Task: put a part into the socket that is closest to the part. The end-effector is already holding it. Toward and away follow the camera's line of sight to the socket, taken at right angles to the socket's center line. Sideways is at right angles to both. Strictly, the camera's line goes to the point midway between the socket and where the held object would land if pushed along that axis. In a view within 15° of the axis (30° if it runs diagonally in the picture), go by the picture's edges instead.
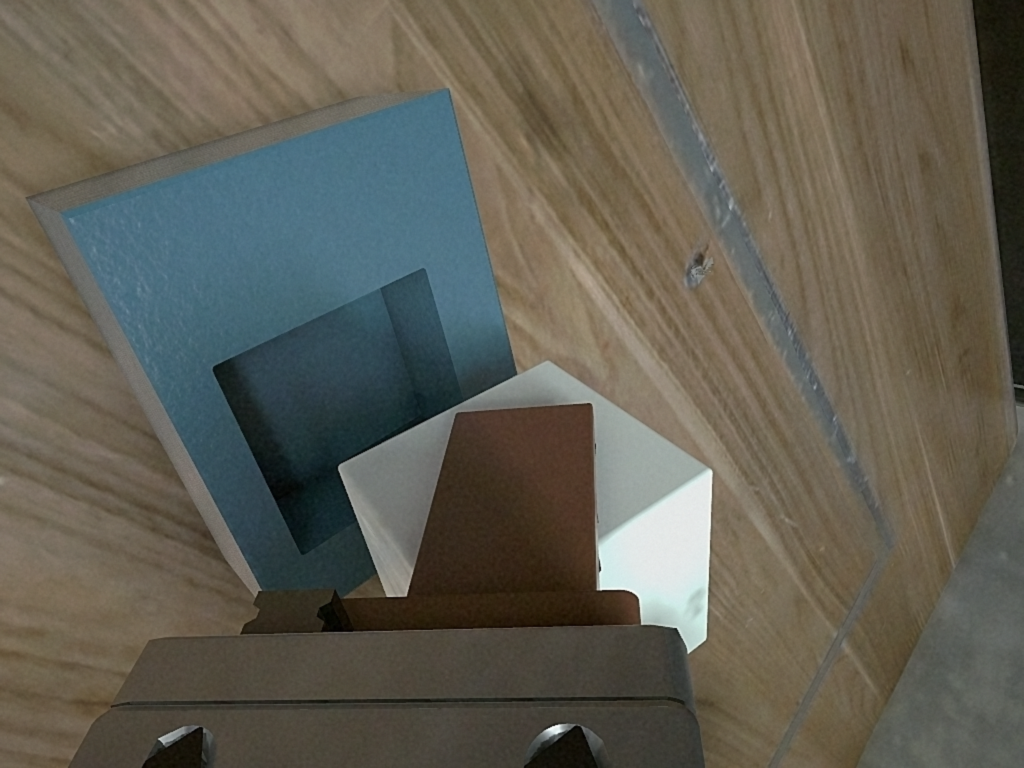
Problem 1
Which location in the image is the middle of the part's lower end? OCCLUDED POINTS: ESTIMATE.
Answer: (469, 492)

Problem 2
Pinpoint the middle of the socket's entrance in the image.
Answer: (363, 411)

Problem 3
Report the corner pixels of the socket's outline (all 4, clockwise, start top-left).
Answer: (210, 367), (425, 266), (475, 443), (301, 556)

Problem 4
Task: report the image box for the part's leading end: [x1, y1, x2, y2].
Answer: [335, 357, 568, 620]

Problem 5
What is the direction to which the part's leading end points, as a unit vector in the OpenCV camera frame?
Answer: [-0.55, -0.42, 0.72]

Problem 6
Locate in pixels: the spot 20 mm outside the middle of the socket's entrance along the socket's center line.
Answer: (405, 435)

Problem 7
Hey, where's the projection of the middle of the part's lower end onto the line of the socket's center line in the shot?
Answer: (428, 448)

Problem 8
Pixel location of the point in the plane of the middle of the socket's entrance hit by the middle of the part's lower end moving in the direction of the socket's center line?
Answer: (404, 452)

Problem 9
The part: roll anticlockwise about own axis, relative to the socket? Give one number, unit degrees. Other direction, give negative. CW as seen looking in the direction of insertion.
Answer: 0

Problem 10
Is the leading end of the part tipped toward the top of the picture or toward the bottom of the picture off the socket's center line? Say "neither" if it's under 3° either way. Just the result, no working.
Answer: up

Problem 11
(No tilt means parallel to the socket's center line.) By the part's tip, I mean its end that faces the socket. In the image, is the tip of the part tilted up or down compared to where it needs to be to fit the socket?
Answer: up

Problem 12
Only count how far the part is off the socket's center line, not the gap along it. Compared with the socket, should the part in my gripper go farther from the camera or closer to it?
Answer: It should go closer to the camera.
